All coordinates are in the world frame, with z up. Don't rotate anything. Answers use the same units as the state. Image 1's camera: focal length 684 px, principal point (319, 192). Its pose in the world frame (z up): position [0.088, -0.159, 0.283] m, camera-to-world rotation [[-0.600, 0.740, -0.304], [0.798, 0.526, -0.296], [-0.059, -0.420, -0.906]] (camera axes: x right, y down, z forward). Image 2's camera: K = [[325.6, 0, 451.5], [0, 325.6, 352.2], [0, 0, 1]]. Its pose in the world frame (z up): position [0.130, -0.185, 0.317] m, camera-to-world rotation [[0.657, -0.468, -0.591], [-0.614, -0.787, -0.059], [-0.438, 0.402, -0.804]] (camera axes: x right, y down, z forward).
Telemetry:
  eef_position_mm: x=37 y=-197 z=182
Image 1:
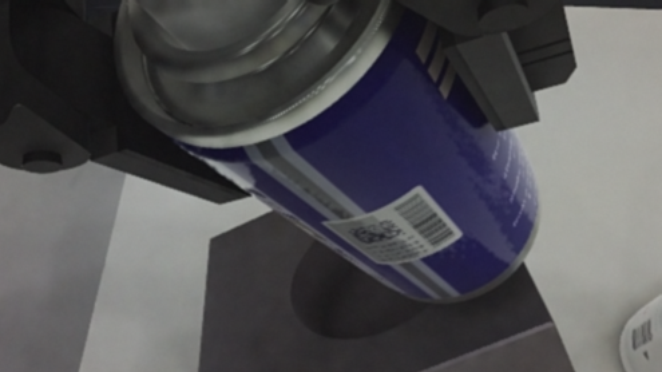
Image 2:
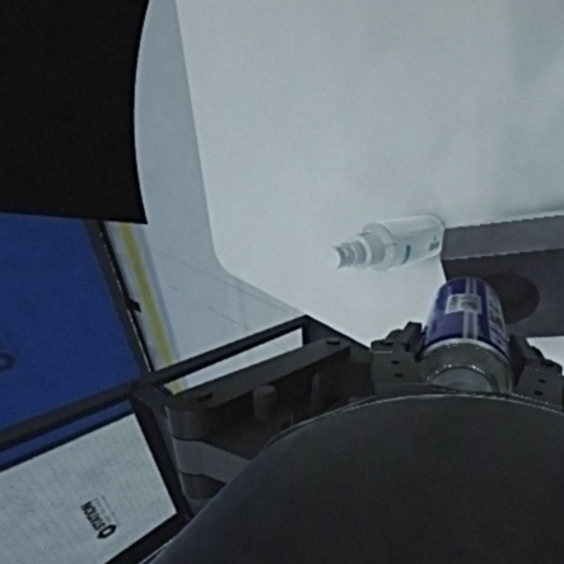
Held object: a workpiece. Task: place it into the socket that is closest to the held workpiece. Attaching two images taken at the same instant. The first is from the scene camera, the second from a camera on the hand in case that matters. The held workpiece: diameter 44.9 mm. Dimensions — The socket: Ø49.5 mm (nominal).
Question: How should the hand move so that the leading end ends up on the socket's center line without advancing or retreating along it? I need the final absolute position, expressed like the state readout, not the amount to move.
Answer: x=50 y=-215 z=171
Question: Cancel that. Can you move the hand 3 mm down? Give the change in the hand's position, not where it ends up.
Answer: x=0 y=0 z=-3
